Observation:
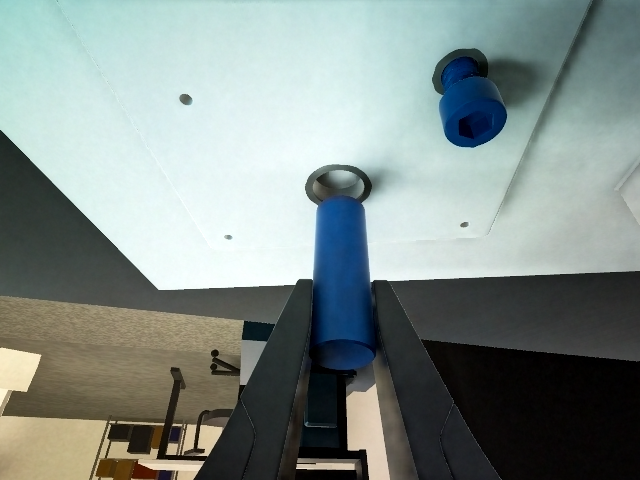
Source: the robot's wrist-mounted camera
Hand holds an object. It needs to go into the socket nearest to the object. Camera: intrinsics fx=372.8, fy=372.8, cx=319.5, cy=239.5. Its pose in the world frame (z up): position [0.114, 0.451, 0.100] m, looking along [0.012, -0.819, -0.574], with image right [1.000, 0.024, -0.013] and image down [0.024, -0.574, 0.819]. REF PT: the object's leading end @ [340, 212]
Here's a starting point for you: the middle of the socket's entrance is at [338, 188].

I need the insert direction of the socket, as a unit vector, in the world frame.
[0.00, 0.00, -1.00]

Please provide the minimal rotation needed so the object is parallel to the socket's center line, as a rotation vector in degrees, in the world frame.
[7, 1, 0]

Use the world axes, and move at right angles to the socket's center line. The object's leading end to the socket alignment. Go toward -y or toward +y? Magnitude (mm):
3.3 mm +y

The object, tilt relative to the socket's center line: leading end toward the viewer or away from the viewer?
away

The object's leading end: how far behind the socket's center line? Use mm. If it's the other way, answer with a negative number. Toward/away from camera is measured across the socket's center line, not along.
3.4

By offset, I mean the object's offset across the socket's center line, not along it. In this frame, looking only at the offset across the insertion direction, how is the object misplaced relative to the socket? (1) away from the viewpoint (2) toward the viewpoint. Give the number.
1

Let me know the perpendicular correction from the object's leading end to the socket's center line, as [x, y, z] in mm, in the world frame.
[-0.8, 3.3, 0.0]
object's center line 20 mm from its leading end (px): [341, 260]
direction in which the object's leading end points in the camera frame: [0.03, -0.74, 0.67]
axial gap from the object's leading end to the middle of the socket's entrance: 7.4 mm
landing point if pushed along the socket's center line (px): [340, 195]
